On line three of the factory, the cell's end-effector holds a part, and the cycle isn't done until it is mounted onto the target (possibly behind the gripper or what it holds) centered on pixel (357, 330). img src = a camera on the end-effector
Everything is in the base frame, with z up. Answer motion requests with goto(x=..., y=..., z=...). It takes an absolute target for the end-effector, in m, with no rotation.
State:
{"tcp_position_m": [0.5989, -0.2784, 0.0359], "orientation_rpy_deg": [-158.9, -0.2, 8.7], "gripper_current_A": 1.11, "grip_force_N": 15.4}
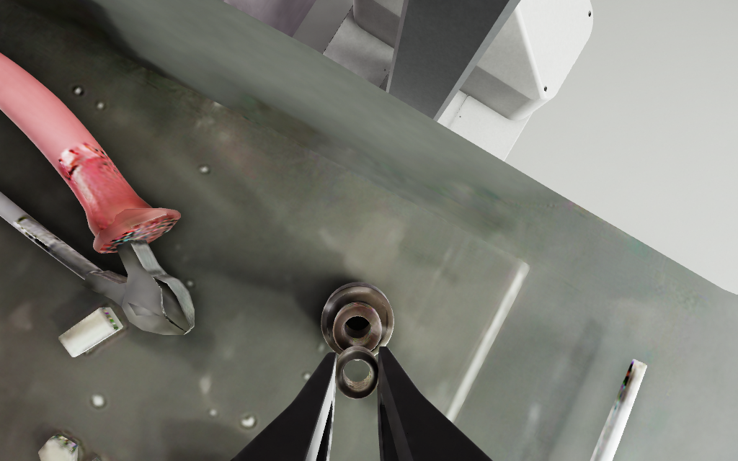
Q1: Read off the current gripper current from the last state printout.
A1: 1.11 A
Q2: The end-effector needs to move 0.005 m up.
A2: goto(x=0.5989, y=-0.2784, z=0.0409)
